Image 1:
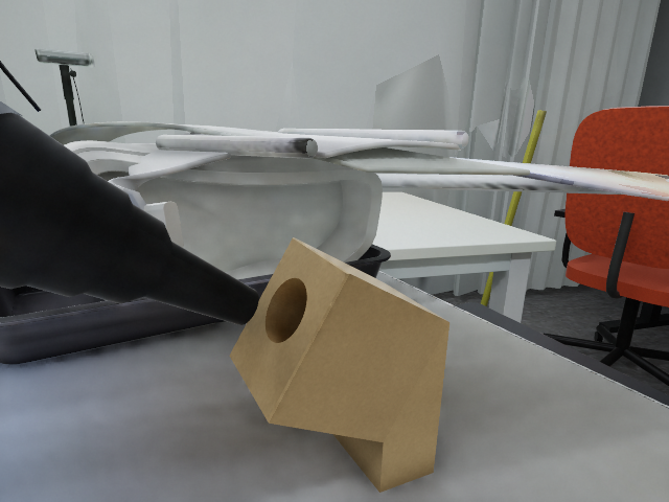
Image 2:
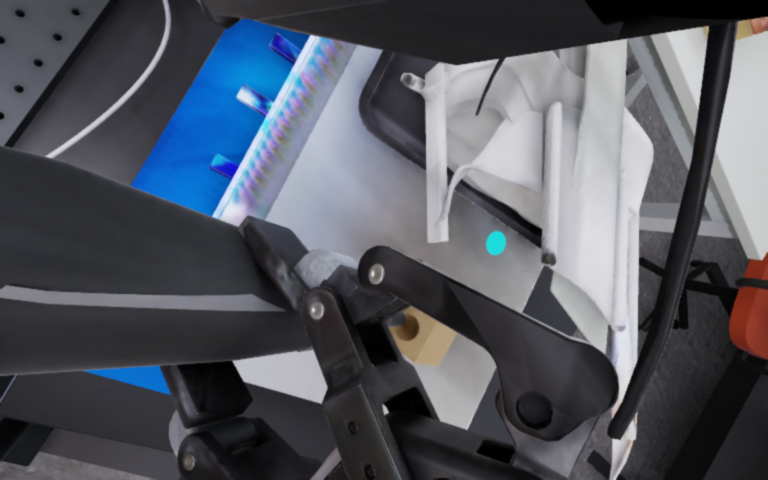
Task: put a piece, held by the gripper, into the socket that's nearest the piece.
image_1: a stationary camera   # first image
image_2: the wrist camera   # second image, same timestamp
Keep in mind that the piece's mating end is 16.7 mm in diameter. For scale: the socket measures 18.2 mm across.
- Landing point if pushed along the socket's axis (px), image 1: (274, 316)
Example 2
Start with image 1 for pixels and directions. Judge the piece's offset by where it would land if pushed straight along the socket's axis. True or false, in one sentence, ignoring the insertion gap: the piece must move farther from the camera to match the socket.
False, it must not move farther from the camera.
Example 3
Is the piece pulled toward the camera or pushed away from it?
pushed
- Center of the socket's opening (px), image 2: (406, 327)
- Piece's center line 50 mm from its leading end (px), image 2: (360, 313)
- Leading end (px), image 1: (246, 307)
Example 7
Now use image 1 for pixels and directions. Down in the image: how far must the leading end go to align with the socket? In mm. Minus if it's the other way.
-2.8
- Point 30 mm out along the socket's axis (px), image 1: (181, 271)
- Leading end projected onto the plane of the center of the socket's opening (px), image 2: (405, 320)
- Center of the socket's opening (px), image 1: (285, 309)
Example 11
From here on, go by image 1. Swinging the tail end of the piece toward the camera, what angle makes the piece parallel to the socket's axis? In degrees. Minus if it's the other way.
-4
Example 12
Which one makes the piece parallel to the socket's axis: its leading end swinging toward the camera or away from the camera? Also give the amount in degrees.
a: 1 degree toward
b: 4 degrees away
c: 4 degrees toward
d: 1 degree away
c
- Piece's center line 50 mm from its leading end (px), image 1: (39, 218)
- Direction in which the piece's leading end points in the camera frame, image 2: [0.47, 0.25, 0.85]
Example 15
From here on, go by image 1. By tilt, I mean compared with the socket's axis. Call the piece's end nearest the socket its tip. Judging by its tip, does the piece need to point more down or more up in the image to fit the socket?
up
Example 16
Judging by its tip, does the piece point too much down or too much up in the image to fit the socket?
down
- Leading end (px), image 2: (399, 318)
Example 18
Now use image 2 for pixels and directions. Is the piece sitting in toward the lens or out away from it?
out
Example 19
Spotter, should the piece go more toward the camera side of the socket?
Yes
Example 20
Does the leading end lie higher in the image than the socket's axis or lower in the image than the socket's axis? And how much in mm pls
Higher, 4.1 mm
